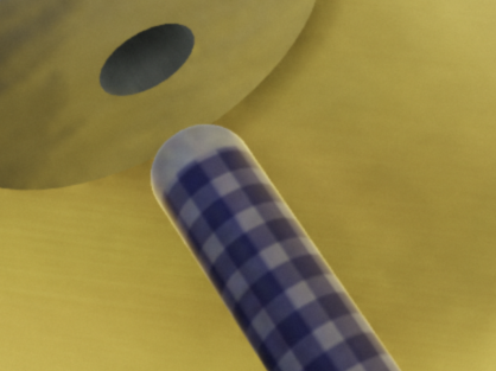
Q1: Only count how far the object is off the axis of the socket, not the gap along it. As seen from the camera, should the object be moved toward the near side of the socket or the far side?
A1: near
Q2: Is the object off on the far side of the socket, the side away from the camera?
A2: Yes
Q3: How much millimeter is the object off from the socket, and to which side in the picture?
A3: 2 mm to the left
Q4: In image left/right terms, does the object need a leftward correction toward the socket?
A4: No
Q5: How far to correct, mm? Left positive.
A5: -2 mm
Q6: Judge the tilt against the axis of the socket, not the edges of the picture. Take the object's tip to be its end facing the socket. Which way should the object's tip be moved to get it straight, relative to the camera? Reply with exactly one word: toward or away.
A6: toward
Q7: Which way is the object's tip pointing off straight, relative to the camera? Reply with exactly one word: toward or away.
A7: away
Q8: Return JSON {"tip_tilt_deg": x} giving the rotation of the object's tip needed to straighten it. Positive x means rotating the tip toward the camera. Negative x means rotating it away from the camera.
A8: {"tip_tilt_deg": 9}
